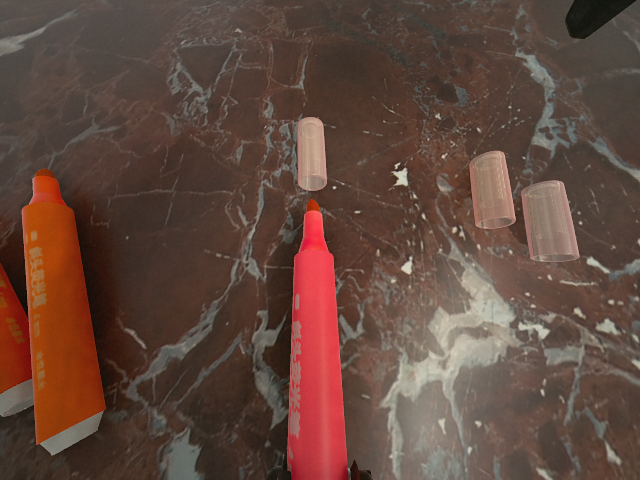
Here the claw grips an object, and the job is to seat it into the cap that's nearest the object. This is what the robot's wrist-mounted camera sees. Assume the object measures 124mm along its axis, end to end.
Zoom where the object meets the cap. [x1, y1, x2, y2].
[250, 120, 390, 260]
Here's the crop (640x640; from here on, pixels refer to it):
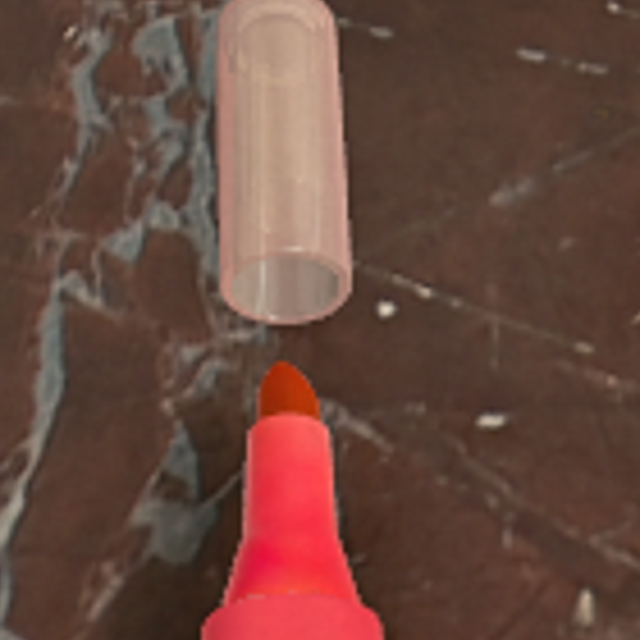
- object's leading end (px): (287, 376)
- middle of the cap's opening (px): (286, 289)
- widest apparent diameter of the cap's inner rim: 102 px
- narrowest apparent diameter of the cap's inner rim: 59 px
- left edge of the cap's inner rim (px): (234, 291)
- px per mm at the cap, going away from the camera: 5.2
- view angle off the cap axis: 57 deg
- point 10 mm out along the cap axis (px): (289, 371)
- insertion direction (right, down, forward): [-0.04, -0.95, 0.30]
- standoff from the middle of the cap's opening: 15 mm
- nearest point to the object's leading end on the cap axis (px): (290, 414)
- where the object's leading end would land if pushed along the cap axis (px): (282, 243)
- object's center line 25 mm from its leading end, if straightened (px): (296, 631)
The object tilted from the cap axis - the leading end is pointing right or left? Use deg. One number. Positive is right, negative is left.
1
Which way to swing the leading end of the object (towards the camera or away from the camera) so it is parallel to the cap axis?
towards
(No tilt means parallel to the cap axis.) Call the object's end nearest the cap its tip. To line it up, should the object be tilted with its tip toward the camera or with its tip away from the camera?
Tilt it 10° with its tip toward the camera.
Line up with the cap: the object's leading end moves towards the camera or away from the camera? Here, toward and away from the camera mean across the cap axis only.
away
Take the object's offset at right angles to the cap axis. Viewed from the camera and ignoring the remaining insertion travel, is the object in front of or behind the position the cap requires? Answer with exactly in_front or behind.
in_front
